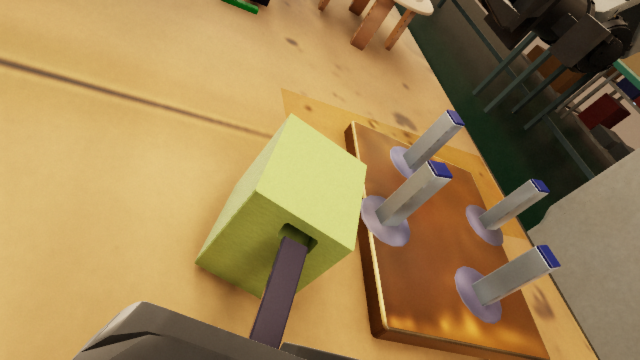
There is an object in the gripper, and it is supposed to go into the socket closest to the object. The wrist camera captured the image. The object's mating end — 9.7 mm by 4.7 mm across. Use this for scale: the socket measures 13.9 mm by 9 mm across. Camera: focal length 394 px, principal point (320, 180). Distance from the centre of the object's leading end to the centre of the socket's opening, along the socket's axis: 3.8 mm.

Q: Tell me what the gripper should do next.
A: Swing the object's rear end 12° to the near side, pivoting on its leading end. Turn it 3° clockwise, as seen from its rear end. Shift the object 2.4 mm to the far side. Then slide it straight in.
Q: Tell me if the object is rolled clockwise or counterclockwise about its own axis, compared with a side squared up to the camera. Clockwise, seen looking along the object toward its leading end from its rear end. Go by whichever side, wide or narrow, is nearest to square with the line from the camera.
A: Clockwise
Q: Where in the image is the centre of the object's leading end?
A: (295, 243)
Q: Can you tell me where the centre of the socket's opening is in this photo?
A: (297, 238)
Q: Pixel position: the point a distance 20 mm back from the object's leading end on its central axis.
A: (276, 301)
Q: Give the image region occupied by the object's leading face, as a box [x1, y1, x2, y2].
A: [281, 234, 308, 250]
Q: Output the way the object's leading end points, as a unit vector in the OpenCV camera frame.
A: [0.24, -0.76, 0.60]
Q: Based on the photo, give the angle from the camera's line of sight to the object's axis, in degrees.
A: 63°
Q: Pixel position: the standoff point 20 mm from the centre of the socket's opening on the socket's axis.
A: (281, 289)
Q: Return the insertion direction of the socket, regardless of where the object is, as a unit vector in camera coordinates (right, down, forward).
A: [0.18, -0.63, 0.76]
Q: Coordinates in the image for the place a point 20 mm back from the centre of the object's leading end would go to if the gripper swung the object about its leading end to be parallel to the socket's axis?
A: (279, 295)
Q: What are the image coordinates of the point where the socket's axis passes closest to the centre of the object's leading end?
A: (294, 247)
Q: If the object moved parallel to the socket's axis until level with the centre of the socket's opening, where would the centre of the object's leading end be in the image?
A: (297, 234)
